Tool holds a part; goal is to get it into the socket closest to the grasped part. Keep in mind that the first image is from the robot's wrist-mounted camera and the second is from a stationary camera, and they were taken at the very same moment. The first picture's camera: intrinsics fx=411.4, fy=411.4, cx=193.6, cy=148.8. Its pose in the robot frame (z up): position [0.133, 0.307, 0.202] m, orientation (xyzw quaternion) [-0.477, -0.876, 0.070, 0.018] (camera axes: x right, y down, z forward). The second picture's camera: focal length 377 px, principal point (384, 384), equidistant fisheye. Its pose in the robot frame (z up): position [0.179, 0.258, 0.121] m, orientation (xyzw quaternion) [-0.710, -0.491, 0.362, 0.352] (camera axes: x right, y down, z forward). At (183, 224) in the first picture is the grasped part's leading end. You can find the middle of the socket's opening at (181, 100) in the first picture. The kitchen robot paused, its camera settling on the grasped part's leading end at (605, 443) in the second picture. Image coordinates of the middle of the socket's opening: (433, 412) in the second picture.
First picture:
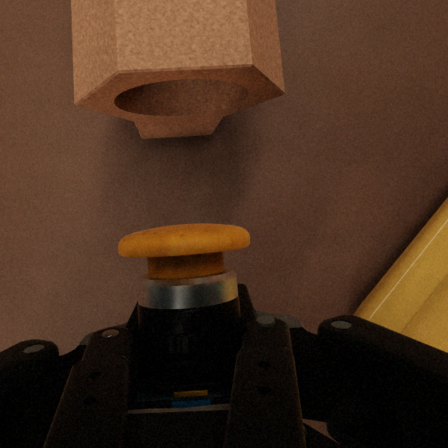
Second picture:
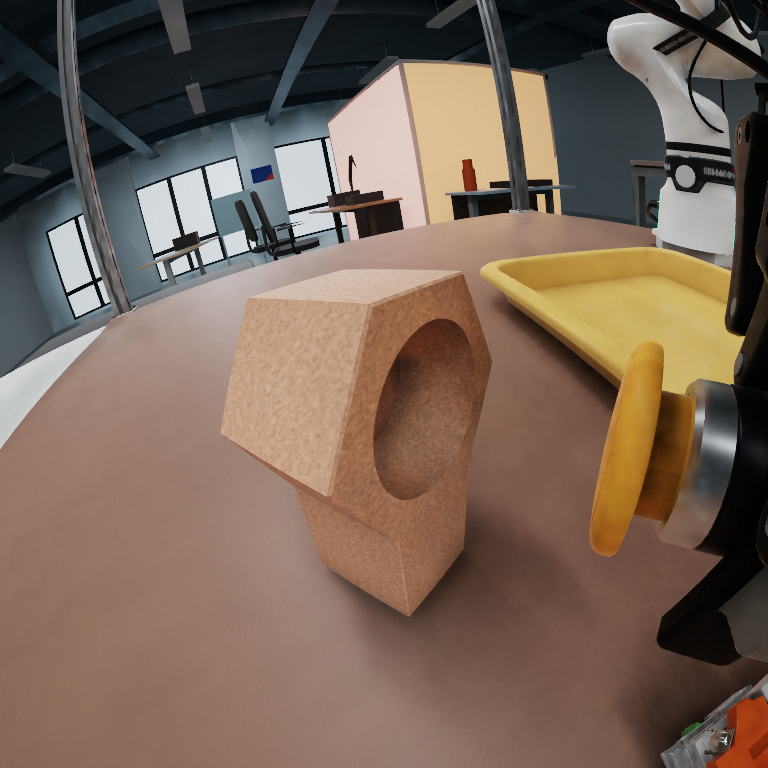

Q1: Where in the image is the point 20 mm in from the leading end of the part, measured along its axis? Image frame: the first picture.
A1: (187, 292)
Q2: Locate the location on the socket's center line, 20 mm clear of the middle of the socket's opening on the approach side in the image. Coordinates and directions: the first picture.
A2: (185, 160)
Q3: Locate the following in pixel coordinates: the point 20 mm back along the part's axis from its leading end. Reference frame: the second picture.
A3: (704, 465)
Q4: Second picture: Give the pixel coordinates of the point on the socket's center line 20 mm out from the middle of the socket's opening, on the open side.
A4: (512, 433)
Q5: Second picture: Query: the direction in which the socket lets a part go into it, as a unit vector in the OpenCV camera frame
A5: [-0.78, -0.19, 0.60]
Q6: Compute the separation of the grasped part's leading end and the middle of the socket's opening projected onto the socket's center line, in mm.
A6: 40.0
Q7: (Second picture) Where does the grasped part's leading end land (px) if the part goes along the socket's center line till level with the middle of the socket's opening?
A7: (427, 398)
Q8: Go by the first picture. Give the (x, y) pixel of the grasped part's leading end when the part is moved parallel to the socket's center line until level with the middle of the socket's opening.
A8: (174, 96)
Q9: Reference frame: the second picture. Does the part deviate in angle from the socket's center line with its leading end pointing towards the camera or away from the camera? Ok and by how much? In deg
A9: 1° away
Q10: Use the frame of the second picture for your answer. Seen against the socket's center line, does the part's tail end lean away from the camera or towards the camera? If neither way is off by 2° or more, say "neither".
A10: neither
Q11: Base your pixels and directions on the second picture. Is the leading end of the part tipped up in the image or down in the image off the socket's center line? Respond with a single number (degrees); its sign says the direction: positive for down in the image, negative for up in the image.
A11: +1
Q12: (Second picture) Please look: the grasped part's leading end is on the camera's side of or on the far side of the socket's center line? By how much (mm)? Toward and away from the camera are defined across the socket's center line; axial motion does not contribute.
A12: 4.7 mm to the camera's side
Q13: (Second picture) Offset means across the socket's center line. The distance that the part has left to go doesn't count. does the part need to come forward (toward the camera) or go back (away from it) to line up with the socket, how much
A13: back, 4.7 mm
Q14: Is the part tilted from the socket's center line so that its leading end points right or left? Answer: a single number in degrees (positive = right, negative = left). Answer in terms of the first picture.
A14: 0
